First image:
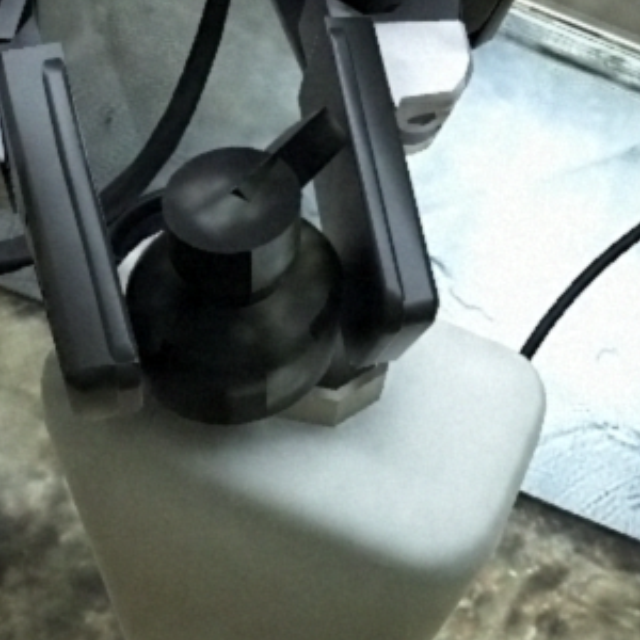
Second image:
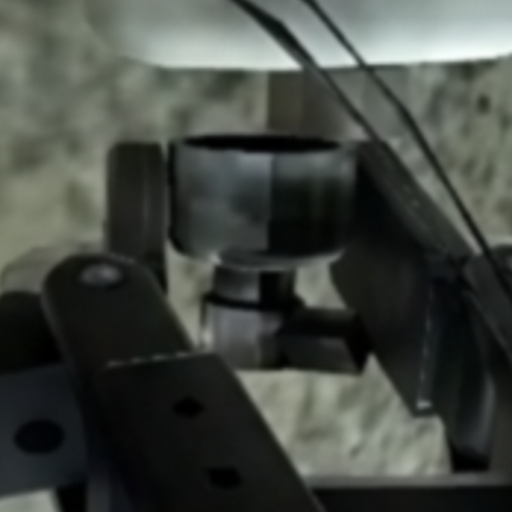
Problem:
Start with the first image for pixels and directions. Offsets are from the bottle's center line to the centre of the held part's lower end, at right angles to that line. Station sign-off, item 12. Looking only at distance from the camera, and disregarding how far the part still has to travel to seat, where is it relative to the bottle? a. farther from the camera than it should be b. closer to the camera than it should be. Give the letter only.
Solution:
b
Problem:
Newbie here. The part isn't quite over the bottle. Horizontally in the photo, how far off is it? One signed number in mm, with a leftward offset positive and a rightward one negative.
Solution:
+10.3 mm
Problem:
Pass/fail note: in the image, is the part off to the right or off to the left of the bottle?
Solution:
Off to the left
